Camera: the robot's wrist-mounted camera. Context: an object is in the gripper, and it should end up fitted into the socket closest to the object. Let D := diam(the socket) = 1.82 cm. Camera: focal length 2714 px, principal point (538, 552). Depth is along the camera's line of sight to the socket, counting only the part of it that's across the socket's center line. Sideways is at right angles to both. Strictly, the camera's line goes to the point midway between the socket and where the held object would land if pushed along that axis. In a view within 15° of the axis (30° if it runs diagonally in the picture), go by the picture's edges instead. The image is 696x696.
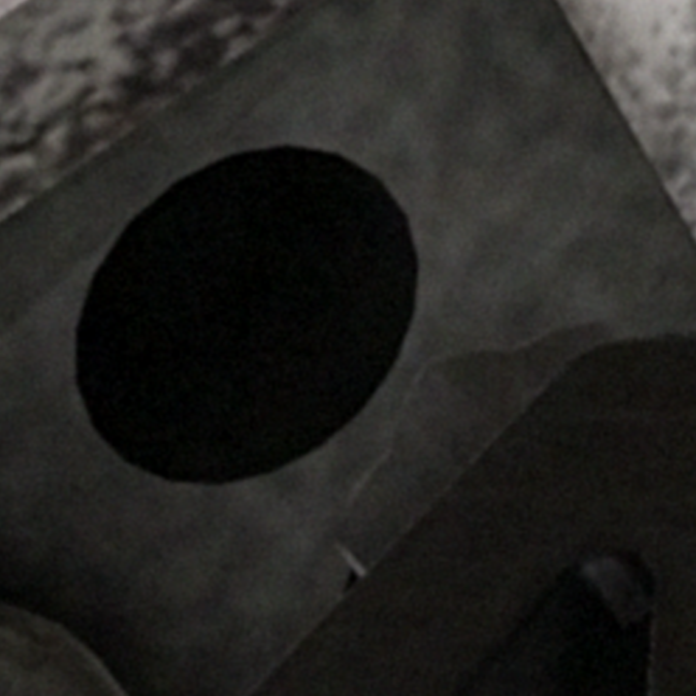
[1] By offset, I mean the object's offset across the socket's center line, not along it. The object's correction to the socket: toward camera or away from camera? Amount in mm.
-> Toward camera, 2.2 mm.
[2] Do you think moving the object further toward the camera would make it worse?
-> No
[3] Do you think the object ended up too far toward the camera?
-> No
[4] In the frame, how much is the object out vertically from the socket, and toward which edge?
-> 2.7 mm, toward the top edge
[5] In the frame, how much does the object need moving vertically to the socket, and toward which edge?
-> 2.7 mm, toward the bottom edge
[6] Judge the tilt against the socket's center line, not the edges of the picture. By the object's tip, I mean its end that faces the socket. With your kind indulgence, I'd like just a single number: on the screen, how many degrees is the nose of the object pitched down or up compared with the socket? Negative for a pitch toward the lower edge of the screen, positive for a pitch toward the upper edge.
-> -2°
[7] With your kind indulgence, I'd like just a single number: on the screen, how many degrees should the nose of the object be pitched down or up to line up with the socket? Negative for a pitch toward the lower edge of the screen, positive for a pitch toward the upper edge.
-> +2°
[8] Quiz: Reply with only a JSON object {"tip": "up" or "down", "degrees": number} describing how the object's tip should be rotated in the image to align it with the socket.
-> {"tip": "up", "degrees": 2}
